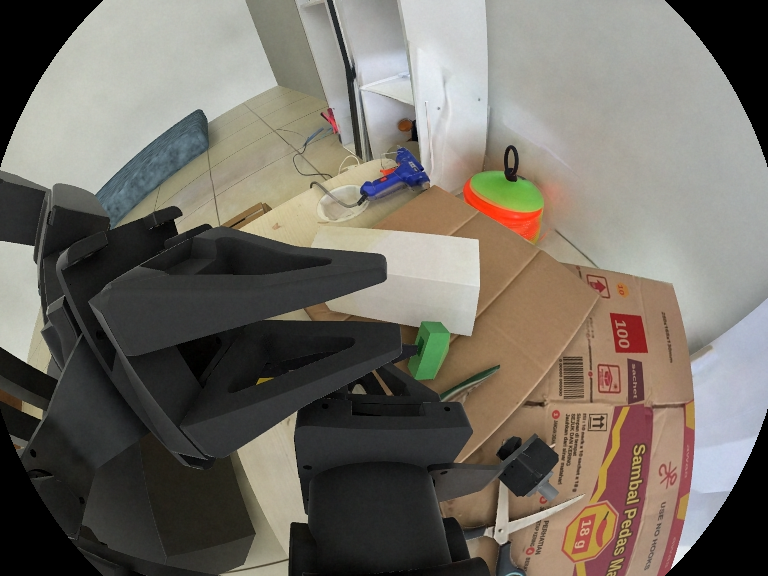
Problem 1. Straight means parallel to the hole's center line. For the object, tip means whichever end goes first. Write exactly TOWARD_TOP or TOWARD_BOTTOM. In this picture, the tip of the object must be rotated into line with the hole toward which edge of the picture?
TOWARD_BOTTOM
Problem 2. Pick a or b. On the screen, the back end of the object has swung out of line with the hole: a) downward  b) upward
a
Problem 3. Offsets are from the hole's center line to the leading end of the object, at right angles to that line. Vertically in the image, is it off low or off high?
Low
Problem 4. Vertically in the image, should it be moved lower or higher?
Higher
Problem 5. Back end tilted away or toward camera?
toward
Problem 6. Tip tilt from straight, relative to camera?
3.0° away from the camera.
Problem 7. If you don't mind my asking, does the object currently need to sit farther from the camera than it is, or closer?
farther
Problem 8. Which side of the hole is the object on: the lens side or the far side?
the lens side
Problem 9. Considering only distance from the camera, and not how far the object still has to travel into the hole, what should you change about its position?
Move it farther from the camera
